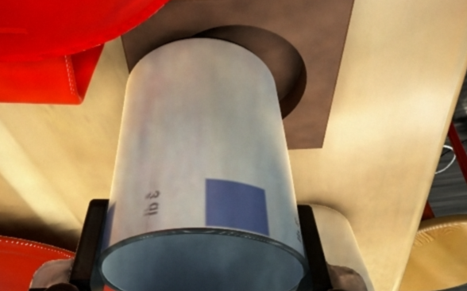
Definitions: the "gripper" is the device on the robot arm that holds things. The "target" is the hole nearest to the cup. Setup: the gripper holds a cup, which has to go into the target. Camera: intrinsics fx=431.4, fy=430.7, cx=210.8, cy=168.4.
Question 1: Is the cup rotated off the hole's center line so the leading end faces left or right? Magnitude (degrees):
1 degree right
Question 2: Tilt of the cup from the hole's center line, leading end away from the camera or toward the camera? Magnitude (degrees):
4 degrees toward
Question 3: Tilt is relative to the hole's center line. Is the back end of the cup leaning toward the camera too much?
No
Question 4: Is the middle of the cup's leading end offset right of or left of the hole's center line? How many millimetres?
15.1 mm left
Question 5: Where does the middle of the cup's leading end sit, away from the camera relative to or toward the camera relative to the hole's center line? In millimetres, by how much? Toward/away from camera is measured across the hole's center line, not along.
0.8 mm toward
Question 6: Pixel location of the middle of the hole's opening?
[232, 87]
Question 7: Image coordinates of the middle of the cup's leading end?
[201, 91]
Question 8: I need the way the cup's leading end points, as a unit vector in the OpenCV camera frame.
[-0.01, -0.80, 0.60]
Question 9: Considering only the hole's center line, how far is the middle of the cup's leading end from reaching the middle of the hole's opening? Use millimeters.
2.7 mm
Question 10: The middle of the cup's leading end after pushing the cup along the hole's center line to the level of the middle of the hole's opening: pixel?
[201, 87]
